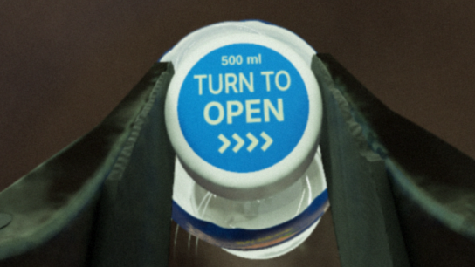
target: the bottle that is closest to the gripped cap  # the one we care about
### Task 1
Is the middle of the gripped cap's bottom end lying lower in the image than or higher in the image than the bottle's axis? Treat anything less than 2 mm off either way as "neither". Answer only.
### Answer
Lower

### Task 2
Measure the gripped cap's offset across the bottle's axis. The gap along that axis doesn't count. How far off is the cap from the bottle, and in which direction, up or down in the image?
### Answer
10.8 mm down

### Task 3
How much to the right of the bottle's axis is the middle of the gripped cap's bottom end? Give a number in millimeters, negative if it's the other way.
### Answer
3.6

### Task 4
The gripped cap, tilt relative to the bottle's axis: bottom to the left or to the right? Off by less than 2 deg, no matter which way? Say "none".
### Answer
none

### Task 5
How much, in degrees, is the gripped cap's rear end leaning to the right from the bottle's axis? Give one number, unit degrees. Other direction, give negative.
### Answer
1.2

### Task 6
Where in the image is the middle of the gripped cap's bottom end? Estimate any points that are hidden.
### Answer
(245, 123)

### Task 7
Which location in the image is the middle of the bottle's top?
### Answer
(229, 75)

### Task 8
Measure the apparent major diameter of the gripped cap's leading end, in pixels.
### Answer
150 px

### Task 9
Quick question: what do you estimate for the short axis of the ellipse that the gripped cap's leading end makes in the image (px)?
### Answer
148 px

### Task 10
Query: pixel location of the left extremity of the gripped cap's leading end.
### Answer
(171, 124)

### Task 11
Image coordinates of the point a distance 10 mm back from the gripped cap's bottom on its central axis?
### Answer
(244, 111)

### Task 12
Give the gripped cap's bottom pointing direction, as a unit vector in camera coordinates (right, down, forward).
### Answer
[0.04, 0.42, 0.91]

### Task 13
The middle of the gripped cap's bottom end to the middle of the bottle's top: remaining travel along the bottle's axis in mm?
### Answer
1.3 mm

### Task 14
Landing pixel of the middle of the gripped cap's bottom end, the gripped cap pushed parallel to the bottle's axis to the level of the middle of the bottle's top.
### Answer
(246, 124)
